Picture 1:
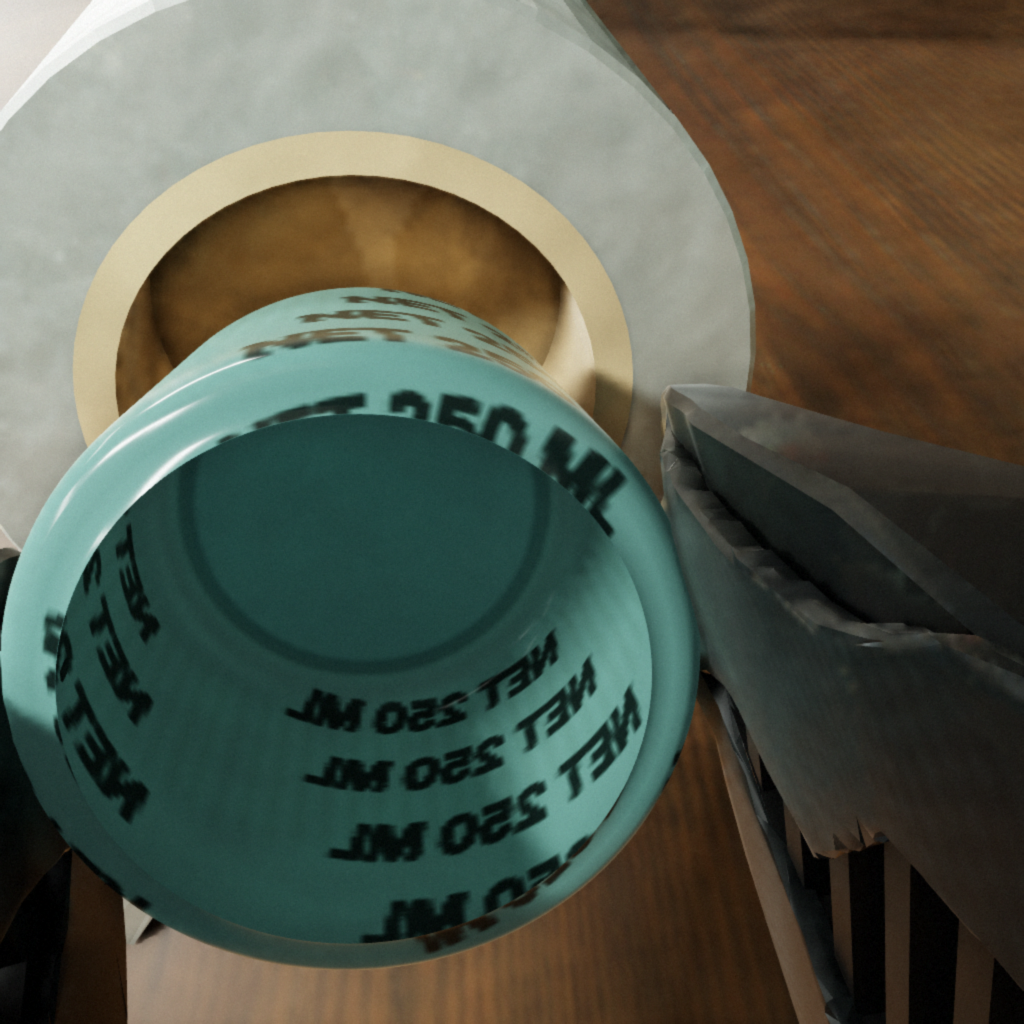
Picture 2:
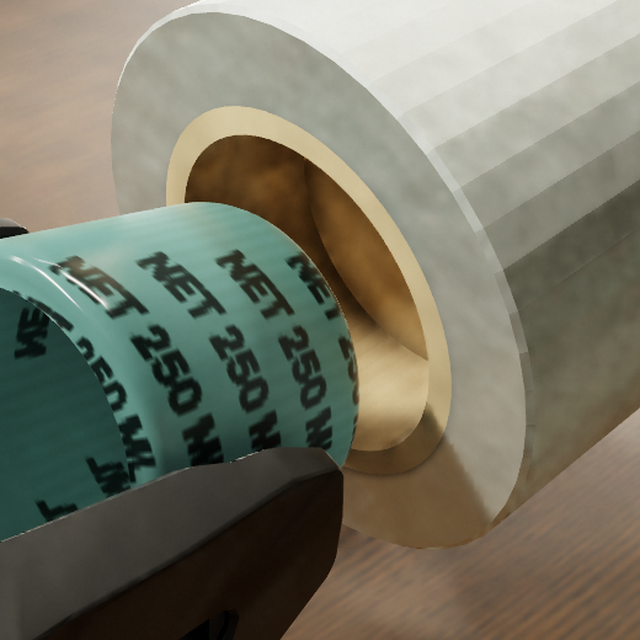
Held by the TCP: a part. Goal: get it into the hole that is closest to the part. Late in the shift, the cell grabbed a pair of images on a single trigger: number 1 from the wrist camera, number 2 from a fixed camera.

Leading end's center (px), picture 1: (367, 508)
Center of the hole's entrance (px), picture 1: (362, 407)
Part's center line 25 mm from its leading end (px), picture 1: (364, 668)
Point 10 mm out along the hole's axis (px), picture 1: (364, 485)
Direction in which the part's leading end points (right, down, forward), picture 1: [-0.12, -0.32, 0.94]
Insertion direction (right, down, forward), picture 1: [-0.12, -0.59, 0.80]
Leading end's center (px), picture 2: (244, 356)
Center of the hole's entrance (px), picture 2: (300, 299)
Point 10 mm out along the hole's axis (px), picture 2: (223, 346)
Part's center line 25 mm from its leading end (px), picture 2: (43, 434)
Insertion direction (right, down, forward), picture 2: [0.65, -0.48, 0.59]
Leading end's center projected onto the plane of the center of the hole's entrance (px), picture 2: (292, 327)
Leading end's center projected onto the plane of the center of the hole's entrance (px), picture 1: (366, 457)
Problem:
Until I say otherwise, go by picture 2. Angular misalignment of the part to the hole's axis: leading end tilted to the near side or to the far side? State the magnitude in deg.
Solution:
Far side, 16 degrees
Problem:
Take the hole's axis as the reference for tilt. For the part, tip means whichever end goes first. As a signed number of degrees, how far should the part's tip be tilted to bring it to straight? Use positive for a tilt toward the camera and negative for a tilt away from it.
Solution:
+16°
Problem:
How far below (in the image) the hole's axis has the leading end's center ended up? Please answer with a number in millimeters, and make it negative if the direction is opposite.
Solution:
1.9
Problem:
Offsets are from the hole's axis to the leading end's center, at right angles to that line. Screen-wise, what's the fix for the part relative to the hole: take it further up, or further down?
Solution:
Take it further up on the screen.
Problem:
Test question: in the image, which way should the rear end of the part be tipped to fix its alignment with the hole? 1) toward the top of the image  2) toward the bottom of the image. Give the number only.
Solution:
2
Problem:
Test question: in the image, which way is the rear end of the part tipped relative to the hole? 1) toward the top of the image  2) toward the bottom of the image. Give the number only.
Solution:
1
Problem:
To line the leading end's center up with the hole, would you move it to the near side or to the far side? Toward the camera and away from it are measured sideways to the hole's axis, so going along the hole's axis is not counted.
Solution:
Near side
